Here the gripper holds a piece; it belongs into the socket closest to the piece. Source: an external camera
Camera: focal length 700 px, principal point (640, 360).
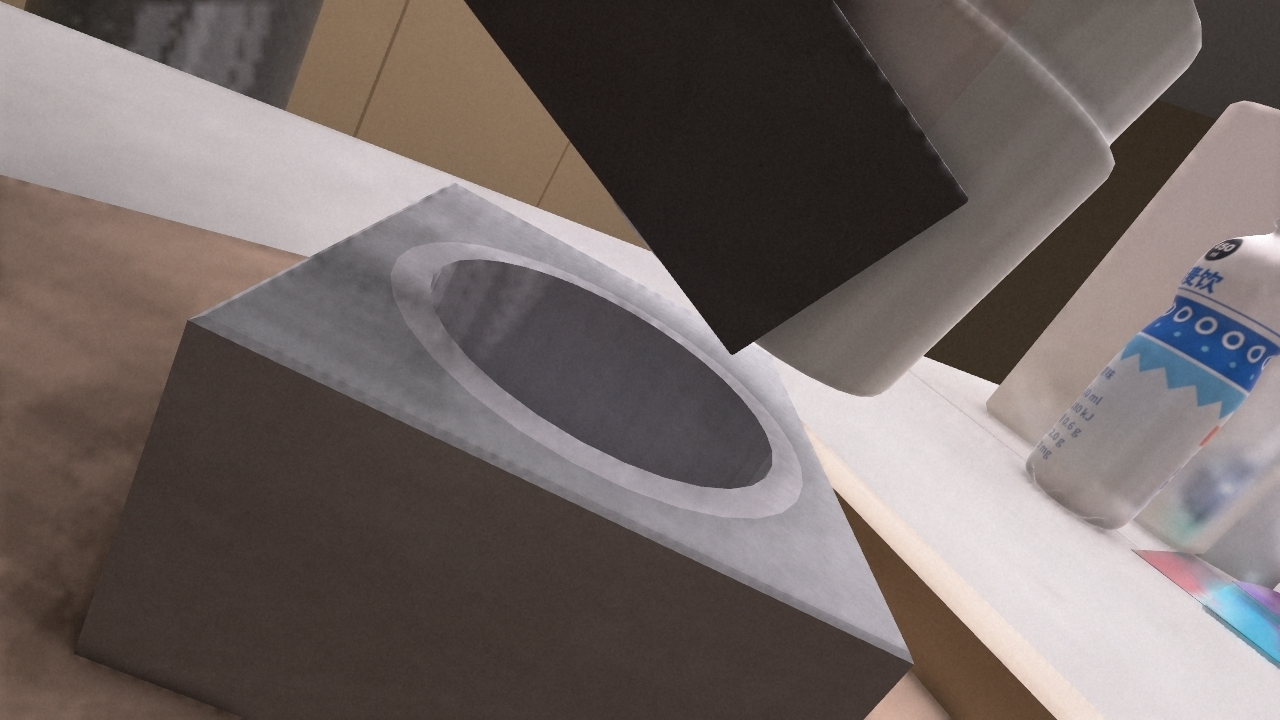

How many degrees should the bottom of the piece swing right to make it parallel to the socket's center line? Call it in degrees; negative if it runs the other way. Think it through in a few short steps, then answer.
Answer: Bottom at (746, 274)
30 mm back along its center line: (897, 94)
If it were straight, that would be at (870, 78)
The difference has a component of 29.5 px right
At about 7.79 px/mm, that's 29.5 / 7.79 = 3.8 mm
Its top leans asin(3.8 / 30) = 7° that way, so its bottom points left
=> 7

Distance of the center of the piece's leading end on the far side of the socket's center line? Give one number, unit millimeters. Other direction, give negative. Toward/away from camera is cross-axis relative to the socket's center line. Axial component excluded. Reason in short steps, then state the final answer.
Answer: Bottom at (746, 274), socket at (611, 360)
Gap along the axis ≈ 18.6 mm
Pushed straight in, it lands at (680, 377)
Its miss has a component of 21.0 px farther from the camera
Scale that way ≈ 2.22 px/mm
Offset = 21.0 / 2.22 = 9.5 mm
=> 9.5

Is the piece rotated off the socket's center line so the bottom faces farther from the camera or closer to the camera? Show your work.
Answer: If it were straight, the piece would be seen about 82° from end-on
It's seen about 77° from end-on
Its top leans 82 - 77 = 5° closer to the camera, so its bottom points farther from the camera
=> Farther

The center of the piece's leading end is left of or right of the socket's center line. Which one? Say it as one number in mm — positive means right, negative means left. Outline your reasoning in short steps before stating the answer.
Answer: Bottom at (746, 274), socket at (611, 360)
Gap along the axis ≈ 18.6 mm
Pushed straight in, it lands at (680, 377)
Its miss has a component of 67.9 px right
Scale that way ≈ 6.83 px/mm
Offset = 67.9 / 6.83 = 9.9 mm
=> 9.9
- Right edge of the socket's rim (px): (773, 458)
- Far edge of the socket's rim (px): (644, 320)
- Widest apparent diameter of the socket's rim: 388 px
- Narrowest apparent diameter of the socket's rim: 136 px
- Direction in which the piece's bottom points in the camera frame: [-0.57, 0.71, 0.41]
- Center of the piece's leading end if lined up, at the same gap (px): (679, 245)
